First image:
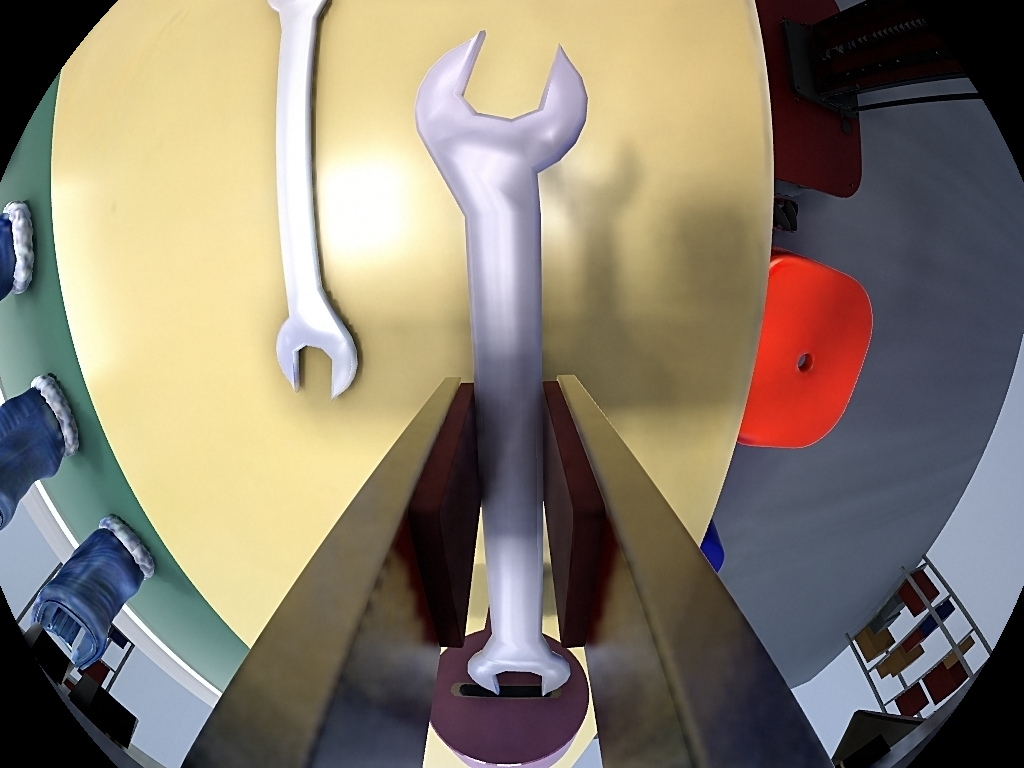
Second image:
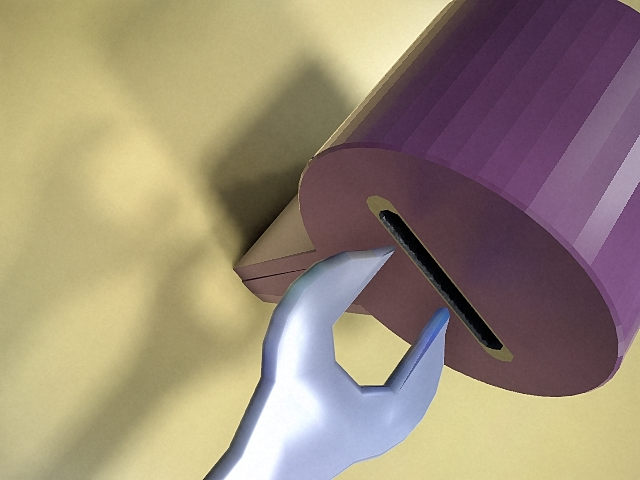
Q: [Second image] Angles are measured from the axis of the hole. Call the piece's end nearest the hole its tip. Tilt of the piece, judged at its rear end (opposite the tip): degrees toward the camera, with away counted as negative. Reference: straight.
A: -5°
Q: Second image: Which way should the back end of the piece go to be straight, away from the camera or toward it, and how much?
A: Toward the camera, 5 degrees.
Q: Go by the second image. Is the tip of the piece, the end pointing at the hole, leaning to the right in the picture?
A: Yes
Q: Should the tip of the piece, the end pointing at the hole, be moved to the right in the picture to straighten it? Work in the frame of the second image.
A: No
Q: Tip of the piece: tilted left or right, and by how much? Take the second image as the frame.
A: Right by 3°
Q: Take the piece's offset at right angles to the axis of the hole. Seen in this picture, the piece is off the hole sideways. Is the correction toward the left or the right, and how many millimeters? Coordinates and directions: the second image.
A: Toward the right, 3 mm
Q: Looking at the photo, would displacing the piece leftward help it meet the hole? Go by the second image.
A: No
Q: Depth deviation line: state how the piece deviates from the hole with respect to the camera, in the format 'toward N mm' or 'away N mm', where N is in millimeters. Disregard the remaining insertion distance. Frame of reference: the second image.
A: toward 4 mm
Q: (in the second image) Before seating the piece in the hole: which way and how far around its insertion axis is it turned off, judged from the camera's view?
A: clockwise 3°
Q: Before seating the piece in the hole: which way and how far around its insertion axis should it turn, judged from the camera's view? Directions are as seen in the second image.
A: counterclockwise 3°
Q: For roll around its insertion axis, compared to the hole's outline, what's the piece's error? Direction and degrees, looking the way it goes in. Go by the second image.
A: Clockwise 3°
